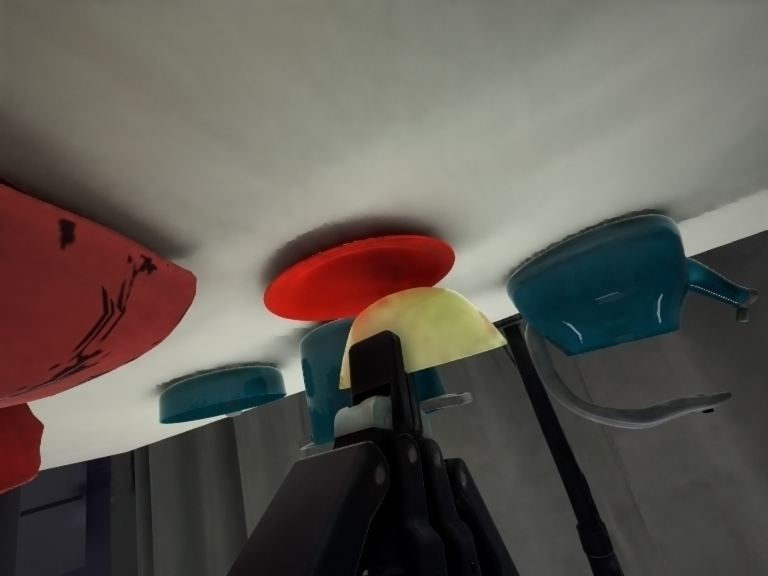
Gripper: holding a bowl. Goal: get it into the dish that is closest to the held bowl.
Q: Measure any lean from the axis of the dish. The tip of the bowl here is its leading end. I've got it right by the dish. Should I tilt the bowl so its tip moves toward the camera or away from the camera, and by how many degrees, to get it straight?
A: Tip away from the camera, 6°

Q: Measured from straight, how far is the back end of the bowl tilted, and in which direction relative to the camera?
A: 6°, away from the camera

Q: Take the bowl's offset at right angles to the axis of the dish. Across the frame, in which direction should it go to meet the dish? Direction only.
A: left
